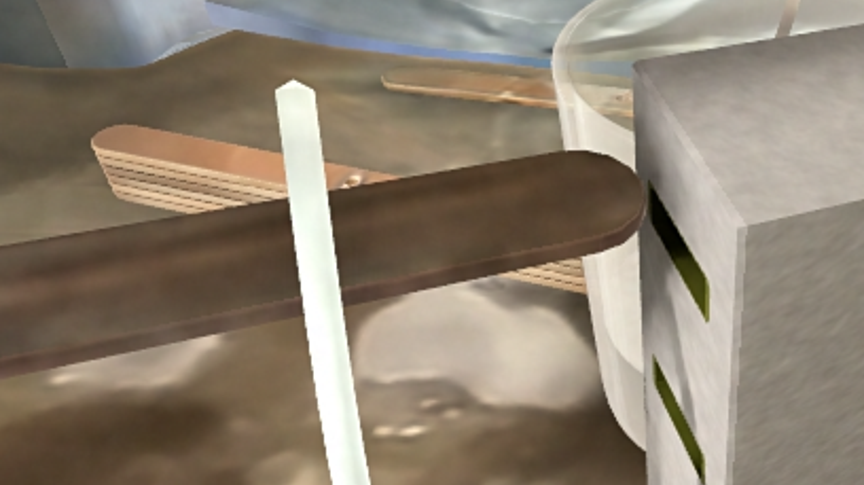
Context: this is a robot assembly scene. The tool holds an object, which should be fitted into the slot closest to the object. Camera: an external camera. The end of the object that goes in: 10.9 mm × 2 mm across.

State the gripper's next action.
Turn the object 7 degrees anticlockwise, as seen from its rear end. Move the object 5.5 mm toward the bottom of the picture and 1.0 mm nearer to the camera. Then slide it straight in.
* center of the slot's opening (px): [677, 248]
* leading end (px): [642, 188]
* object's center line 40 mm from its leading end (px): [85, 292]
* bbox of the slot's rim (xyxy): [650, 183, 706, 318]
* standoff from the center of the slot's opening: 1.4 mm
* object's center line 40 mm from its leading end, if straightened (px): [93, 302]
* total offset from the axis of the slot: 5.6 mm
